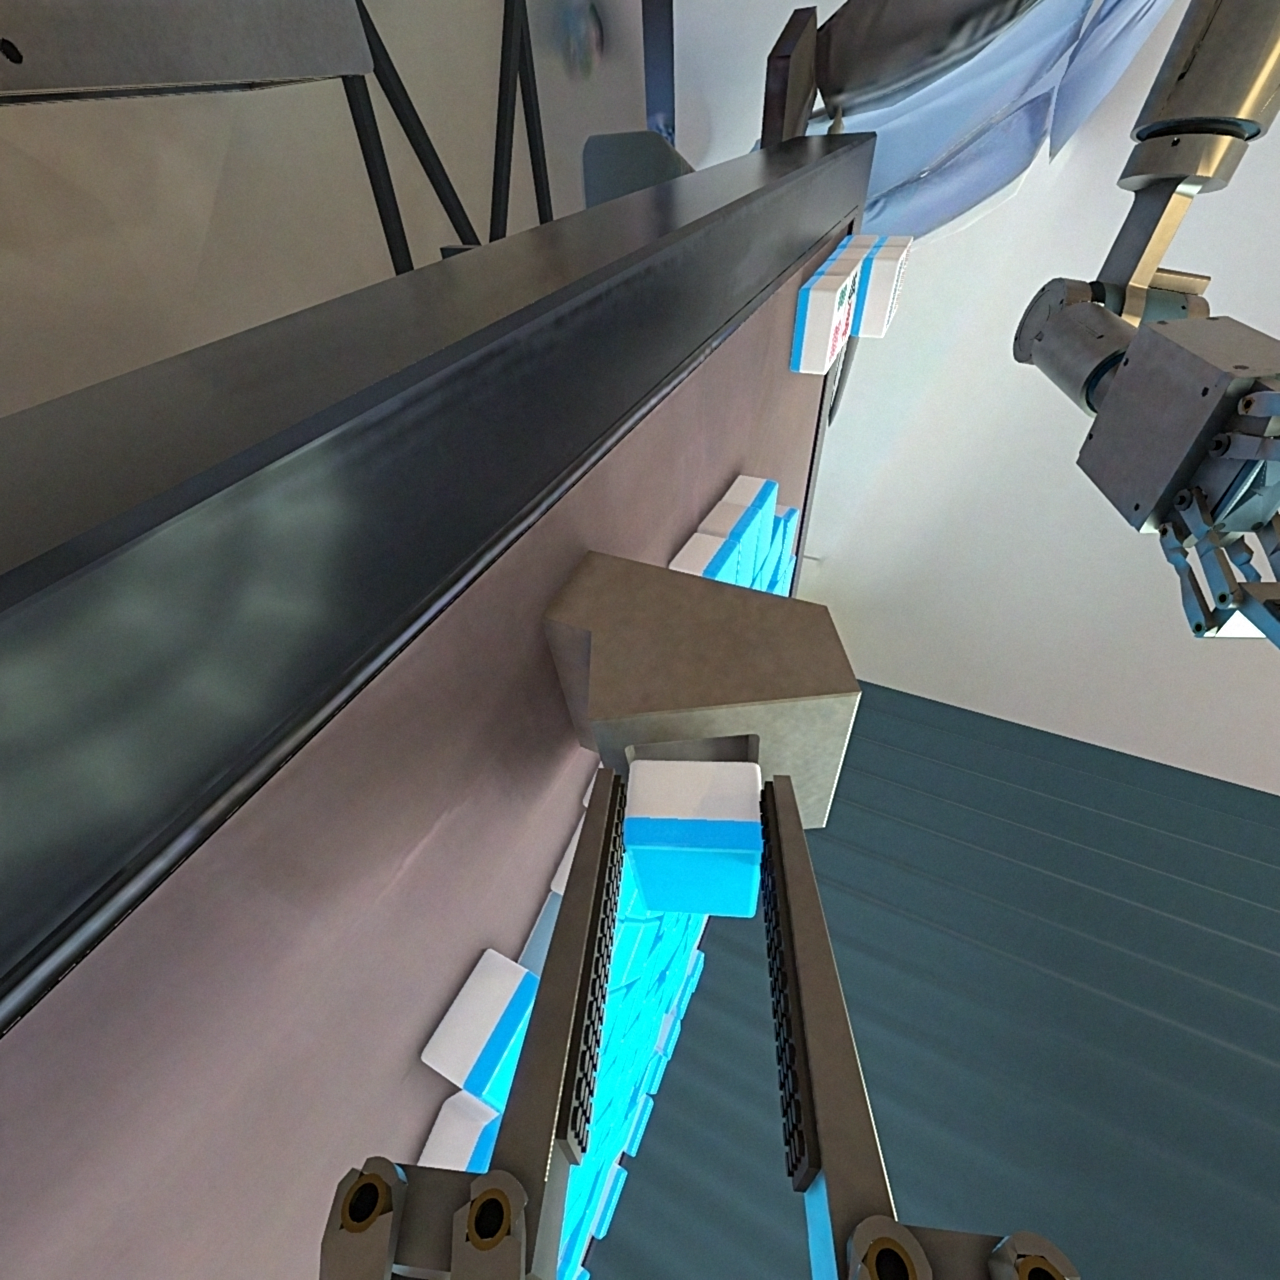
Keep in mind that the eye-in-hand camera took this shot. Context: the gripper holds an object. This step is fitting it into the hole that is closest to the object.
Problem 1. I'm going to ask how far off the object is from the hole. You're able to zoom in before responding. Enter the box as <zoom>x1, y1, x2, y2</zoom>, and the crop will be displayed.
<zoom>570, 700, 850, 980</zoom>
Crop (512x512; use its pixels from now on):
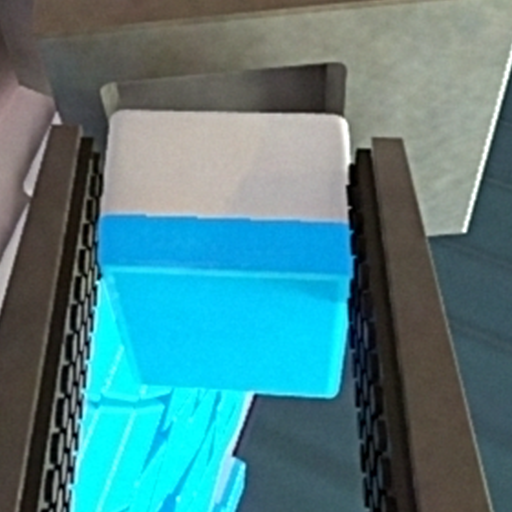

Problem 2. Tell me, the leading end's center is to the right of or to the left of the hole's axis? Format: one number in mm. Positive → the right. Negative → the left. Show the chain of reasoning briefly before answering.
Leading end at (231, 190), hole at (230, 158)
Gap along the axis ≈ 2.8 mm
Pushed straight in, it lands at (229, 175)
Its miss has a component of 2.2 px to the left
Scale that way ≈ 5.81 px/mm
Offset = 2.2 / 5.81 = 0.4 mm
So: -0.4

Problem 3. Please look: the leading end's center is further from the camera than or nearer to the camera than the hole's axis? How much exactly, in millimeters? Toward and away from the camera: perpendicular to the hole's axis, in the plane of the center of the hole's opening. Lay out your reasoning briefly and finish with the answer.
Leading end at (231, 190), hole at (230, 158)
Gap along the axis ≈ 2.8 mm
Pushed straight in, it lands at (229, 175)
Its miss has a component of 16.2 px further from the camera
Scale that way ≈ 2.87 px/mm
Offset = 16.2 / 2.87 = 5.6 mm
So: 5.6 mm further

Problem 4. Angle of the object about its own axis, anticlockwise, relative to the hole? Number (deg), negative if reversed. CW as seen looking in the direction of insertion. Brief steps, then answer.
Across its leading end, its midline runs from (126, 186) to (339, 193)
Matched to the hole, that would run from (126, 187) to (339, 192)
So it's rolled about 1° clockwise
So: -1

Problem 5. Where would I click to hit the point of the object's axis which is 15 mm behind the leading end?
(230, 275)

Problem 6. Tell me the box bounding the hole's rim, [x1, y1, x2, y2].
[98, 60, 347, 236]

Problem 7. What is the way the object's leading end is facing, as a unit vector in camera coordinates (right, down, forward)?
[0.09, -0.72, 0.69]

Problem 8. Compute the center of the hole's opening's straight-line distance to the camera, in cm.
17.6 cm

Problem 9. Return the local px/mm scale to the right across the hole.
5.9

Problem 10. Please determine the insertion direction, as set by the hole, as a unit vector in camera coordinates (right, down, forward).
[-0.03, -0.71, 0.70]

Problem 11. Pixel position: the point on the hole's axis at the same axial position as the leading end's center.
(231, 173)

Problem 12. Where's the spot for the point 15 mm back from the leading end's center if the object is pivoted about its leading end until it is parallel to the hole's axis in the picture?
(241, 275)
